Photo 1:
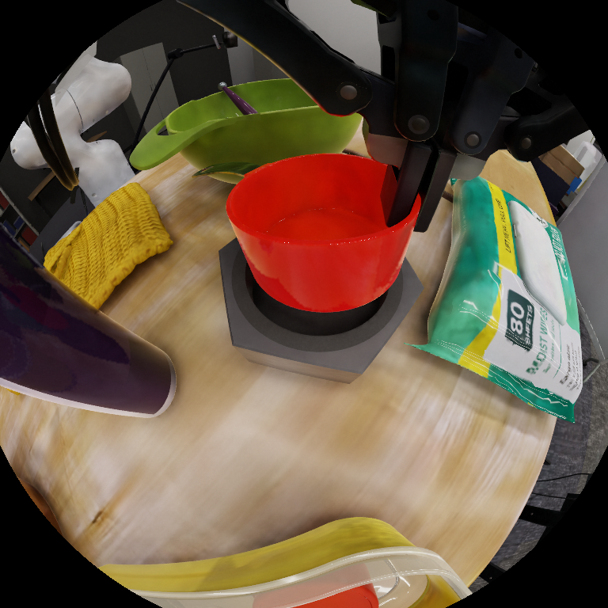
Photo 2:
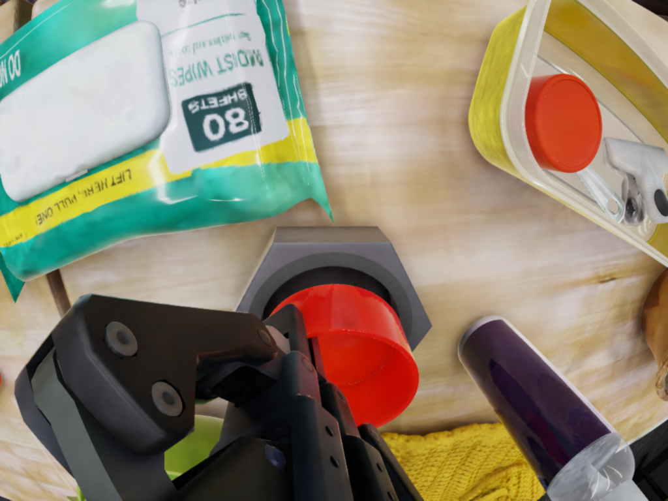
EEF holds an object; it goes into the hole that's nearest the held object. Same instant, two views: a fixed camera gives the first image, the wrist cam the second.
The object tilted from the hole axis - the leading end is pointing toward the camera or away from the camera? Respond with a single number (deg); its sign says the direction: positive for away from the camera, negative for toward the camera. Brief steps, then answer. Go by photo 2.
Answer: If it were straight, the object would be seen about 33° from end-on
It's seen about 42° from end-on
Its rear end leans 42 - 33 = 9° away from the camera, so its leading end points toward the camera
Final answer: -9
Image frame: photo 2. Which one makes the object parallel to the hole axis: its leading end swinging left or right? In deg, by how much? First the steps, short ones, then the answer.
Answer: Leading end at (332, 340)
20 mm back along its center line: (334, 368)
If it were straight, that would be at (336, 363)
The difference has a component of 2.6 px left
At about 2.16 px/mm, that's 2.6 / 2.16 = 1.2 mm
Its rear end leans asin(1.2 / 20) = 3° that way, so its leading end points right
Final answer: Left, 3°
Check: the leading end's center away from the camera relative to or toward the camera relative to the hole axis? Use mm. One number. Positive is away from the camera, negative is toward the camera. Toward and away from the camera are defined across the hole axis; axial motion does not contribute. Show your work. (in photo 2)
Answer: Photo 2: leading end at (332, 340), hole at (331, 331)
Photo 1: leading end at (325, 250), hole at (318, 265)
Let g be the gap along the axis, d the offset away from photo 2's camera, and s the offset to the right in photo 2
s ≈ 0.0 mm
In photo 2 it looks 4.6 mm out along the axis: 0.53 g + 0.85 d = 4.6
In photo 1 it looks 3.0 mm across the axis (right is positive): -0.87 d - 0.49 s = 3.0
Solving: g = 14.2 mm, d = -3.4 mm
Final answer: -3.4
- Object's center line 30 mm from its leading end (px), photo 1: (322, 194)
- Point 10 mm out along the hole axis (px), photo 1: (319, 253)
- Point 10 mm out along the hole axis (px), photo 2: (332, 341)
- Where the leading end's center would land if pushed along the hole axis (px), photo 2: (330, 326)
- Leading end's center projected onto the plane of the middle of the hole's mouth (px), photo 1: (323, 268)
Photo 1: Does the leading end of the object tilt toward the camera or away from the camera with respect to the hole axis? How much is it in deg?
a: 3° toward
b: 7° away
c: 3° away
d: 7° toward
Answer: d
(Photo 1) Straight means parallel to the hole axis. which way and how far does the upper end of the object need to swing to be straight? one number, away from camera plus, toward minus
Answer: -7°
